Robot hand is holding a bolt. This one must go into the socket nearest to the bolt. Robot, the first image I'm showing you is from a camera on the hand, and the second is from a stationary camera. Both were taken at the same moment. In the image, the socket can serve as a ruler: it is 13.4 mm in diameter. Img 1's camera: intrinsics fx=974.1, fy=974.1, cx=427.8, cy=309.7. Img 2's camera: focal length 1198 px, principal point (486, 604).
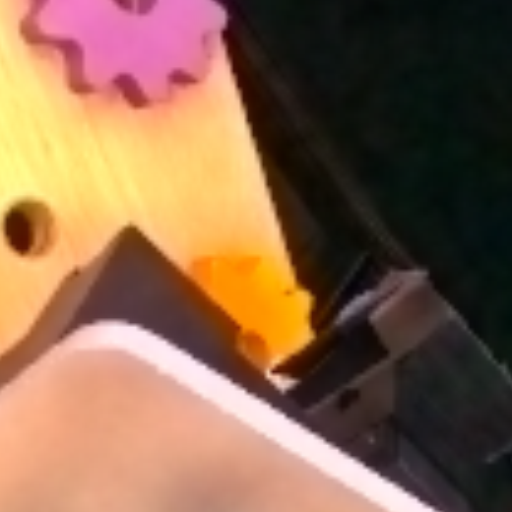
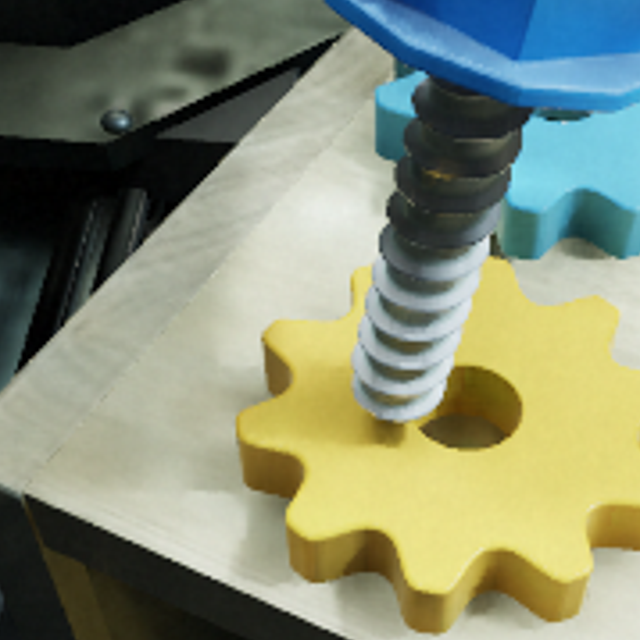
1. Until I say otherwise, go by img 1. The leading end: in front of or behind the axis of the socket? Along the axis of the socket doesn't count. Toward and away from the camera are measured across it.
Behind
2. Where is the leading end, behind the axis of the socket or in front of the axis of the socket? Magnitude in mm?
8 mm behind
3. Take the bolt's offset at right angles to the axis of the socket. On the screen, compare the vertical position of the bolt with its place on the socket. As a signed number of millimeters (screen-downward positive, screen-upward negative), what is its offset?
+4 mm
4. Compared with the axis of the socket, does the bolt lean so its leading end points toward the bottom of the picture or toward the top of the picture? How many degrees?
3° down
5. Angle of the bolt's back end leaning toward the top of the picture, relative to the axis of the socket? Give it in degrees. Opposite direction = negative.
3
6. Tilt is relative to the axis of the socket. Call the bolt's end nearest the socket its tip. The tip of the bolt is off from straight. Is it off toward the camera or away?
away
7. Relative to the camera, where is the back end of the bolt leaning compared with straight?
Toward the camera
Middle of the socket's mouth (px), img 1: (249, 357)
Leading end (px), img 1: (284, 374)
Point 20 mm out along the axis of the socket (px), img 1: (302, 357)
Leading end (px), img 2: (393, 392)
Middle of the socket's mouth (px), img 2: (466, 406)
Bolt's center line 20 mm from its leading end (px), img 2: (431, 252)
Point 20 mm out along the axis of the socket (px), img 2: (478, 280)
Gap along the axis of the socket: 4 mm
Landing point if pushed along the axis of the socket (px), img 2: (392, 415)
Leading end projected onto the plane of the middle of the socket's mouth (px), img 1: (273, 373)
